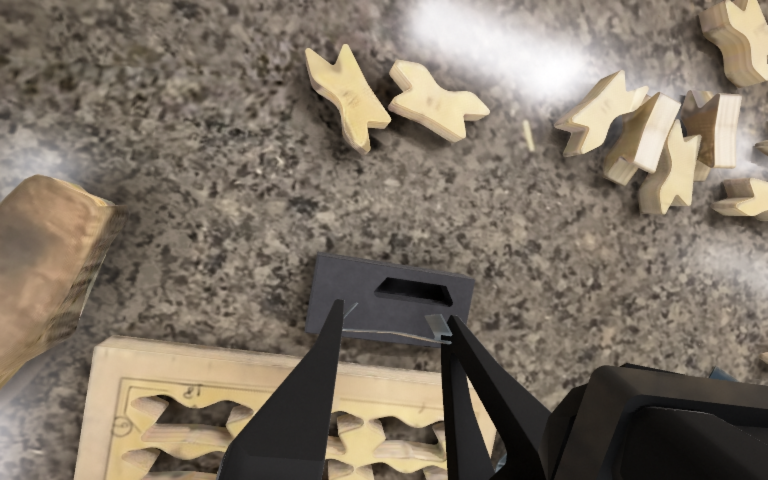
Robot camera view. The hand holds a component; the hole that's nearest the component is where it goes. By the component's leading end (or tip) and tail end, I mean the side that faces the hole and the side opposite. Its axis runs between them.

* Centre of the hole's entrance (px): (415, 291)
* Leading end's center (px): (387, 322)
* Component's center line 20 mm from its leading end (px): (396, 322)
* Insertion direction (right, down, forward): [-0.18, -0.09, 0.98]
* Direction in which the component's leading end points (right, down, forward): [-0.18, 0.22, 0.96]
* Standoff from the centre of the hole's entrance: 4.00 cm
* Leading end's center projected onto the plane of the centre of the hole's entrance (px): (374, 300)
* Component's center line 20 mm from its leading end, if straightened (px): (396, 338)
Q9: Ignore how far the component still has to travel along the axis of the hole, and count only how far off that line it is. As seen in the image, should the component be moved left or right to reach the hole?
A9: Right
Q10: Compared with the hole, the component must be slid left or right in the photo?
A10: Right
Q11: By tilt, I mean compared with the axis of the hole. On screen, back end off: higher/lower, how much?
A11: Higher, 18°
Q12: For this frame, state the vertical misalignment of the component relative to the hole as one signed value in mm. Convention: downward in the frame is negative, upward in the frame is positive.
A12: -4.0 mm
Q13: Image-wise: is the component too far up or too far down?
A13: Too far down
